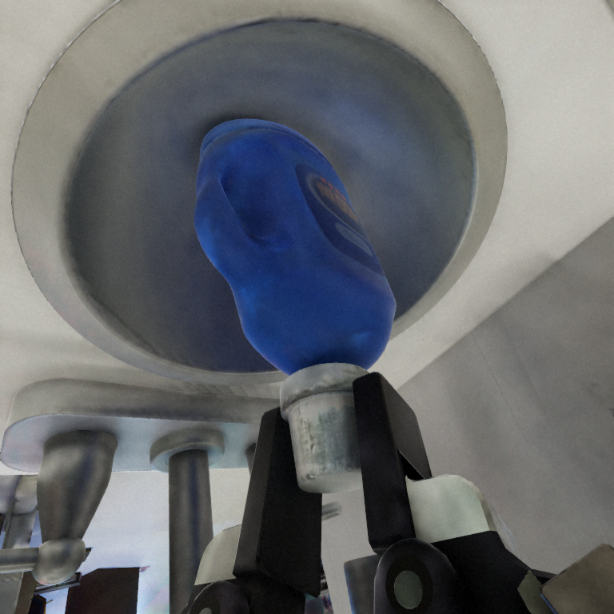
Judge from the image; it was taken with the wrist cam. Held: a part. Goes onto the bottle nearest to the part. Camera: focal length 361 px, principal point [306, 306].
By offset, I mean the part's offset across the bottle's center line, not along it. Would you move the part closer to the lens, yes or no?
Yes
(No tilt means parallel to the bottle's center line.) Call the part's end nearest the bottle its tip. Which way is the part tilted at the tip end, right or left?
Right
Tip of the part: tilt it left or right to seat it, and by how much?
Left by 9.1°
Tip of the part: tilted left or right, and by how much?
Right by 9.1°
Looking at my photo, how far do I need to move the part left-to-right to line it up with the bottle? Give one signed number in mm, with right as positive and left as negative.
+3.8 mm
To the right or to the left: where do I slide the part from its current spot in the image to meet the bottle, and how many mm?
To the right, 3.8 mm
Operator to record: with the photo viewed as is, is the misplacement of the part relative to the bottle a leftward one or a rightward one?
Leftward
